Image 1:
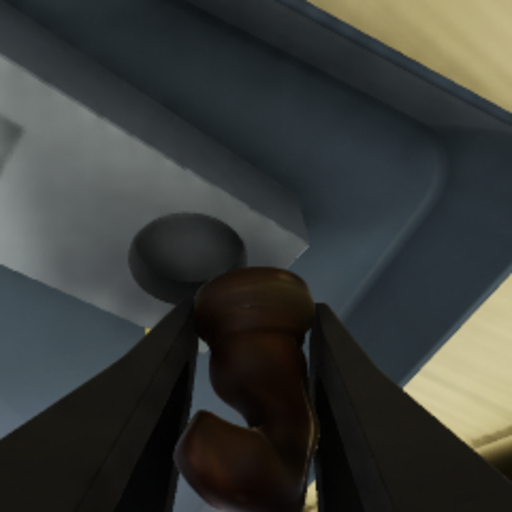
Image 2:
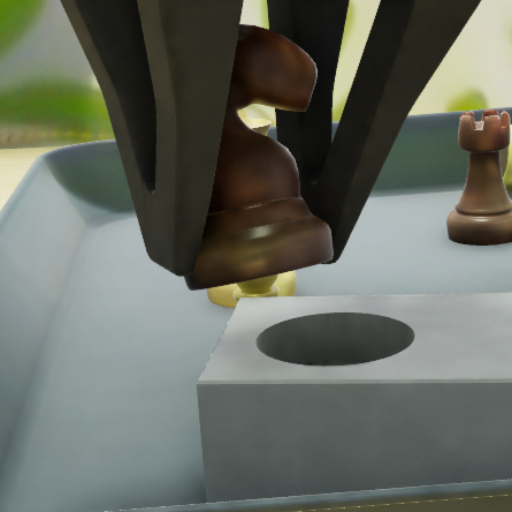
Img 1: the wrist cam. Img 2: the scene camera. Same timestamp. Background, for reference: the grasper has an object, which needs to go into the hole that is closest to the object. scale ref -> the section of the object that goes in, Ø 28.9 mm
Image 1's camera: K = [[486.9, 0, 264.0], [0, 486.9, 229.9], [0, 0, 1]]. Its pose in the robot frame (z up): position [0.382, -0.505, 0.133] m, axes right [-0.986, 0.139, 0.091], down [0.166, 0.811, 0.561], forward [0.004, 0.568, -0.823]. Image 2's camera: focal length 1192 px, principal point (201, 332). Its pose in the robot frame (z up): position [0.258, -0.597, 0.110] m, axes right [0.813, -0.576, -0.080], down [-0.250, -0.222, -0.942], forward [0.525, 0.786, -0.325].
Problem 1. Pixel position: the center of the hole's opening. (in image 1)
(188, 262)
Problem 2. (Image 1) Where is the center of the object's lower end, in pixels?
(252, 298)
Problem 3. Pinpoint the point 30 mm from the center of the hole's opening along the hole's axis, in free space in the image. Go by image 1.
(183, 348)
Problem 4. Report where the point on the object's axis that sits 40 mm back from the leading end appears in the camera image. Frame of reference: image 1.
(270, 481)
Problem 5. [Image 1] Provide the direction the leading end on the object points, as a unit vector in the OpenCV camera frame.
[-0.10, -0.77, 0.63]
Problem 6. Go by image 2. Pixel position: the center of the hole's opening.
(334, 337)
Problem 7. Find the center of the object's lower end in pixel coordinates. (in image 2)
(260, 275)
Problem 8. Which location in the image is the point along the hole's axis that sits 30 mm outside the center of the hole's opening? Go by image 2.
(327, 188)
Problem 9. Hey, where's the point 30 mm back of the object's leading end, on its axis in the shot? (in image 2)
(226, 116)
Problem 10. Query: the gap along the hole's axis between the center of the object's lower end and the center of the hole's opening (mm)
16 mm
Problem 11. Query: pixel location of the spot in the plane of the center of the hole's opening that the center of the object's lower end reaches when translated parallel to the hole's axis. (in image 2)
(266, 356)
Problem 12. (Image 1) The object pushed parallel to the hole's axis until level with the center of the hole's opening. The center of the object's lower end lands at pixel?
(248, 257)
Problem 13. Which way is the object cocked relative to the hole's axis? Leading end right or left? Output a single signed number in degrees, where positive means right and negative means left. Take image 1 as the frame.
-1
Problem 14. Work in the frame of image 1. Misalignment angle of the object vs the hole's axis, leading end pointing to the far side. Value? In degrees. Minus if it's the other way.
-16
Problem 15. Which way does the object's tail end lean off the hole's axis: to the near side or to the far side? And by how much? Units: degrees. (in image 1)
Far side, 16 degrees
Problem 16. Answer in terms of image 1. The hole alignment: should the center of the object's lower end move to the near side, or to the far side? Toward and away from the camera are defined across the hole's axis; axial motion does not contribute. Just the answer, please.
Far side
